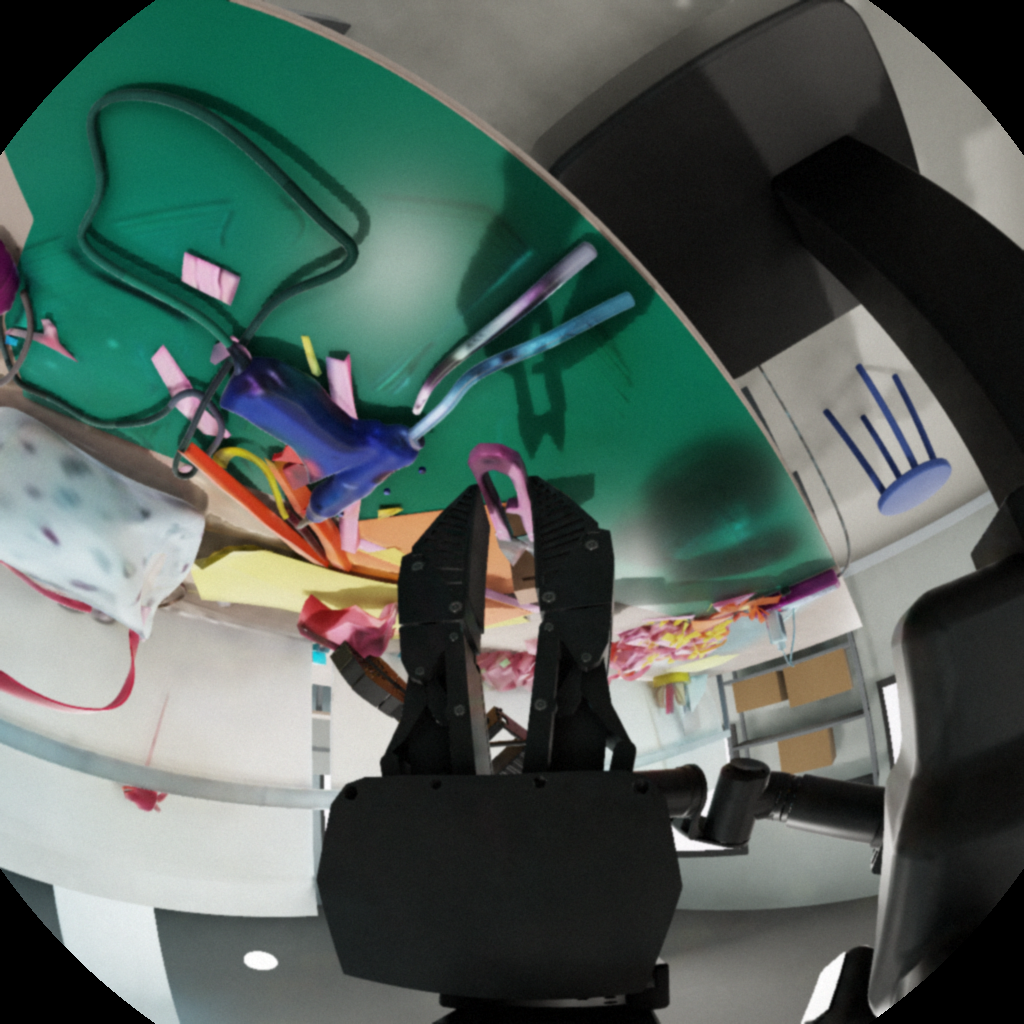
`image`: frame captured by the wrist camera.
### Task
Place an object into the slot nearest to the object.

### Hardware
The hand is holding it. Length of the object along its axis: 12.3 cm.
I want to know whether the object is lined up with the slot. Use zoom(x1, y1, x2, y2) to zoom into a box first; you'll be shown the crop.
zoom(450, 490, 590, 630)
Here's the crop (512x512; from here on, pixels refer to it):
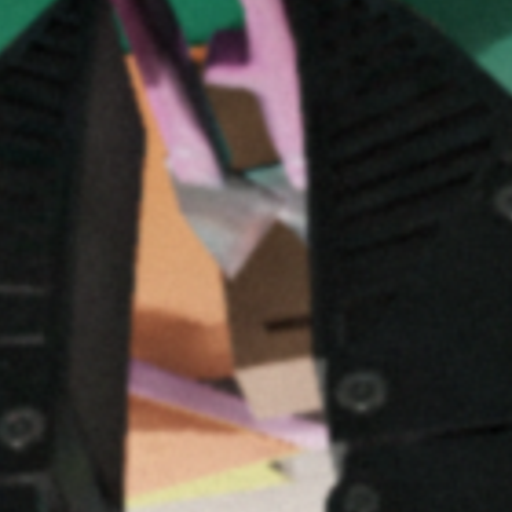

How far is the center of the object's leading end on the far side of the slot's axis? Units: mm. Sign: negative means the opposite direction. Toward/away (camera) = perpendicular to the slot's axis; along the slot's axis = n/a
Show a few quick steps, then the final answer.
Leading end at (285, 277), slot at (335, 317)
Gap along the axis ≈ 25.9 mm
Pushed straight in, it lands at (302, 329)
Its miss has a component of 1.1 px to the near side
Scale that way ≈ 4.81 px/mm
Offset = 1.1 / 4.81 = 0.2 mm
Final answer: -0.2

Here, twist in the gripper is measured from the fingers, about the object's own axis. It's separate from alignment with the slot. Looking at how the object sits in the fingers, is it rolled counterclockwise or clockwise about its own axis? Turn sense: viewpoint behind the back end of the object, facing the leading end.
clockwise

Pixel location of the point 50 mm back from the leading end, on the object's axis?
(240, 147)

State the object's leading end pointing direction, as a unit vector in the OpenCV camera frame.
[0.17, 0.50, 0.85]

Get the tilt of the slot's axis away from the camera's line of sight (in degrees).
22°

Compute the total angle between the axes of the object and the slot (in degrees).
0°
